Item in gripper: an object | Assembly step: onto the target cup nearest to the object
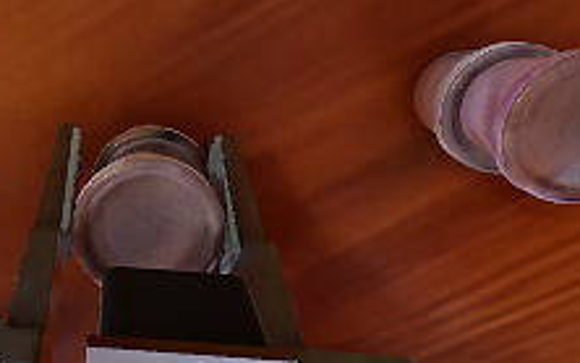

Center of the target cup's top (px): (152, 190)
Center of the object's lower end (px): (142, 197)
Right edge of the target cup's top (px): (216, 182)
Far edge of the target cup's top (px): (159, 246)
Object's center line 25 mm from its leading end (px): (148, 232)
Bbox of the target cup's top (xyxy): [90, 130, 216, 246]
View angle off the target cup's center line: 24°
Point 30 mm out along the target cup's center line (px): (159, 236)
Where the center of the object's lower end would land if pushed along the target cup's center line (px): (141, 190)
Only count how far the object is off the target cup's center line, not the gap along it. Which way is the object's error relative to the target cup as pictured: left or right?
Left
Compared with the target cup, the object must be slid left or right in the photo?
Right
